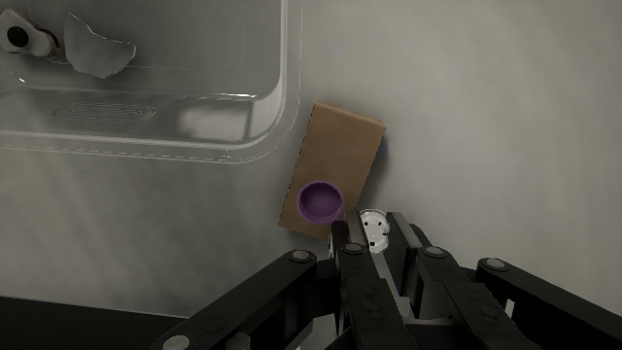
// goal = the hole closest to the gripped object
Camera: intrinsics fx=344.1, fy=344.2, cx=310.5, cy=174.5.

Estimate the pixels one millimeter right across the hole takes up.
2.0

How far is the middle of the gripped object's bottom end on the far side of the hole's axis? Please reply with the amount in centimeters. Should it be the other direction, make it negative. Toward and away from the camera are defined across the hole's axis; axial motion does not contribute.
1.2

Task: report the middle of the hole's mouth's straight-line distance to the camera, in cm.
16.9 cm

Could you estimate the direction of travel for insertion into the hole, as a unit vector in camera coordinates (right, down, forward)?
[0.09, -0.30, 0.95]

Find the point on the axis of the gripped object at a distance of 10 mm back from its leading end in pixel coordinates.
(373, 234)

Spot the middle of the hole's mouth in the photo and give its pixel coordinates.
(320, 203)

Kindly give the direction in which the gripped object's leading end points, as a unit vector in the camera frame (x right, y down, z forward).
[0.09, -0.19, 0.98]

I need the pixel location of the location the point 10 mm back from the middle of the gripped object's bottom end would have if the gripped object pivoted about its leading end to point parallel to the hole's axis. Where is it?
(372, 236)

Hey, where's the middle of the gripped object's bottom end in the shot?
(371, 227)

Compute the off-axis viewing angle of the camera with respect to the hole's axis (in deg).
22°

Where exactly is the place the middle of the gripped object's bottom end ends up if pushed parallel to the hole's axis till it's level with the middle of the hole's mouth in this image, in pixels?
(371, 225)
